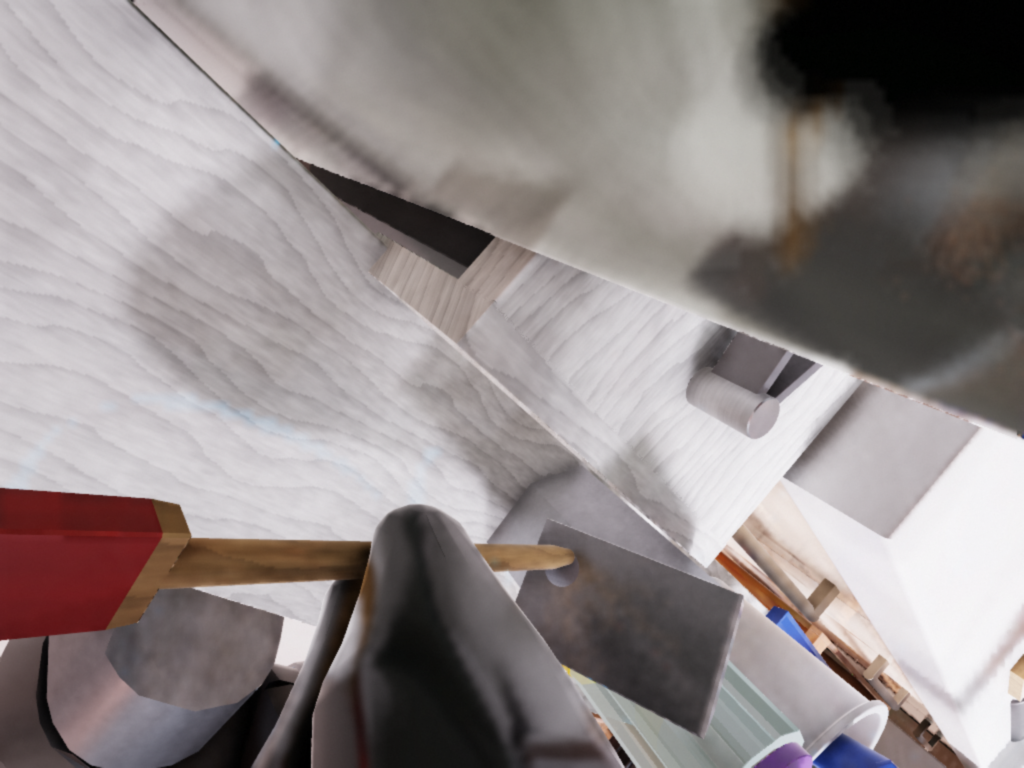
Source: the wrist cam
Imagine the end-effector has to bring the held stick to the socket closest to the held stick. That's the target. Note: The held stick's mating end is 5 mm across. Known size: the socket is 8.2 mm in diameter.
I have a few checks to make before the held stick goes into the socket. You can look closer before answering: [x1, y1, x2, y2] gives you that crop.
[500, 480, 640, 620]
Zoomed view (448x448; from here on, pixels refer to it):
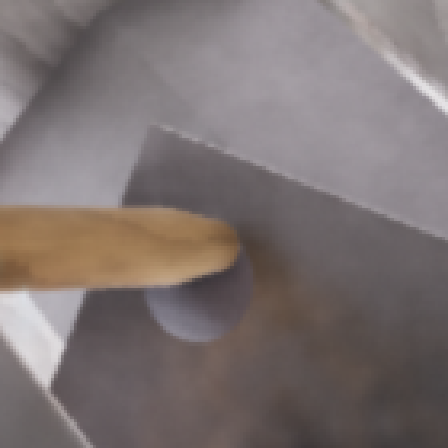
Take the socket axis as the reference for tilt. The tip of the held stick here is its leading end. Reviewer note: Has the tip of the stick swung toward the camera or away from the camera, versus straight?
The tip has swung 9° toward the camera.
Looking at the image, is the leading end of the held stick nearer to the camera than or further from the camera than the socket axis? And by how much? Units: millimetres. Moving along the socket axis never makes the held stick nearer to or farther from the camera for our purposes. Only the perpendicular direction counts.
nearer, 1.2 mm
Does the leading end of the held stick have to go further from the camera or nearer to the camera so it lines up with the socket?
further
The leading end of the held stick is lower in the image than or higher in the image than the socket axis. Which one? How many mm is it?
higher, 3.0 mm
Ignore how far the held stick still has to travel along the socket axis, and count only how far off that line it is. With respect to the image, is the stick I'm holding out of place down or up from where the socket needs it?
up
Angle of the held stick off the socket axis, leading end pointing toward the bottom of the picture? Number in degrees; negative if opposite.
-11
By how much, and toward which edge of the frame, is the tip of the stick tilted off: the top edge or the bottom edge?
11° toward the top edge
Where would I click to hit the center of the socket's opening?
(198, 281)
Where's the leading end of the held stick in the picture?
(225, 245)
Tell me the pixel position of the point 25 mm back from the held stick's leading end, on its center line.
(30, 248)
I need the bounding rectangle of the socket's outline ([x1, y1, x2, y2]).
[144, 223, 253, 341]
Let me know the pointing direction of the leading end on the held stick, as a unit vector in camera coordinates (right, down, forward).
[0.55, 0.24, 0.80]
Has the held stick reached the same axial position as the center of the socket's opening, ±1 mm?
yes
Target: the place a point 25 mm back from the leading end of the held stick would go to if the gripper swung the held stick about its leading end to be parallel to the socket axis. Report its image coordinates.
(111, 191)
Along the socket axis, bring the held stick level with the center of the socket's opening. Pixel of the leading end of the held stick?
(228, 246)
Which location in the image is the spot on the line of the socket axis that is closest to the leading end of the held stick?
(194, 280)
